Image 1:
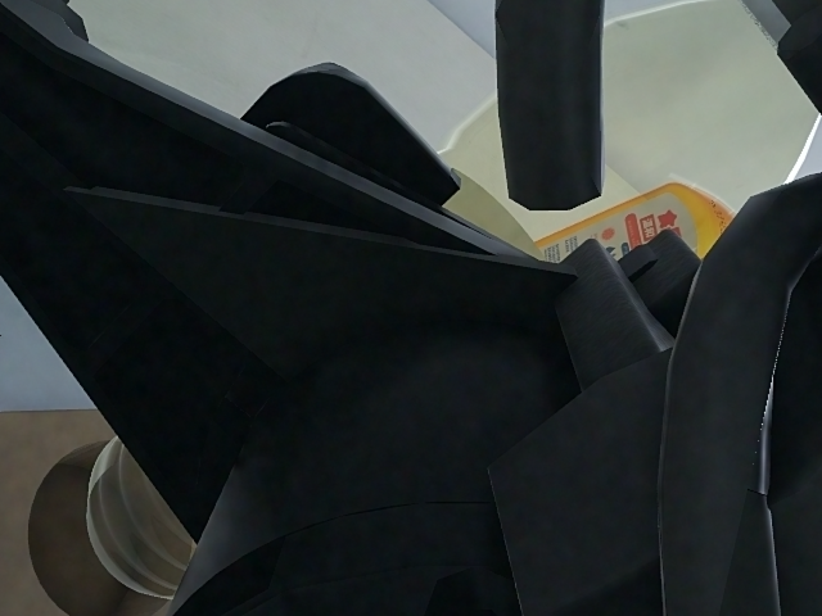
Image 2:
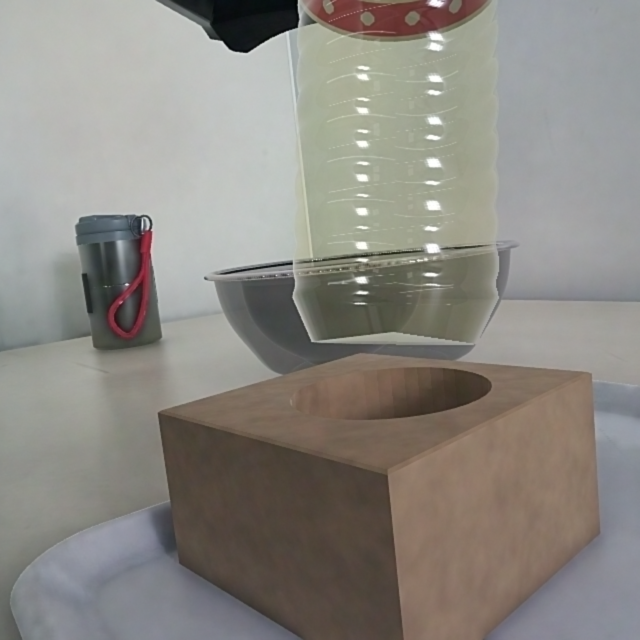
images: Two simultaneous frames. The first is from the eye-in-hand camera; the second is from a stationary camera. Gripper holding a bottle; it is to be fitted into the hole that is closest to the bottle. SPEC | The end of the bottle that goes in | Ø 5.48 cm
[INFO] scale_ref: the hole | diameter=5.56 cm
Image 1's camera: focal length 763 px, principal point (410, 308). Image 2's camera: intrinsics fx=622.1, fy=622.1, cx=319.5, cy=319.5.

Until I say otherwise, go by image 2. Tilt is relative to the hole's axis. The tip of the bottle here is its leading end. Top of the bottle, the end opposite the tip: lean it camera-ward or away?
Camera-ward
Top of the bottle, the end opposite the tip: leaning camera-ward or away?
Away
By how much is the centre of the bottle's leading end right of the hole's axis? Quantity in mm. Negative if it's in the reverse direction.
2.3
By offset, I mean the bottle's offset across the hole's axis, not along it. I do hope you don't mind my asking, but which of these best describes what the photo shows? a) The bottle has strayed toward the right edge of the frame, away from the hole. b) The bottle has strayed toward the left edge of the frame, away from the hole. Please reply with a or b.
a
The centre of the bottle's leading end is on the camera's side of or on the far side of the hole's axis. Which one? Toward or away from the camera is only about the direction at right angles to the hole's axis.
camera's side
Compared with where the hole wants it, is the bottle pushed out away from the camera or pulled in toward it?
Pulled in
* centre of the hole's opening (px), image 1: (117, 529)
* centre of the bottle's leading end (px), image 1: (157, 522)
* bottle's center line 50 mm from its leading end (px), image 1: (256, 447)
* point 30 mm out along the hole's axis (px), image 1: (179, 509)
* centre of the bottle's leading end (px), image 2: (393, 343)
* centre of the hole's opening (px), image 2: (388, 389)
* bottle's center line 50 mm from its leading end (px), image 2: (395, 161)
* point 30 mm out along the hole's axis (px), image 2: (378, 283)
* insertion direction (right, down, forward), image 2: [0.11, 0.99, 0.12]
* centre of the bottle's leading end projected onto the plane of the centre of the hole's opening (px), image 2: (397, 392)
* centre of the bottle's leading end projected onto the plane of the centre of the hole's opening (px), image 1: (130, 531)
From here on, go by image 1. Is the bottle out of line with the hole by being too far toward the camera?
No
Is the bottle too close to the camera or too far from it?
Too far
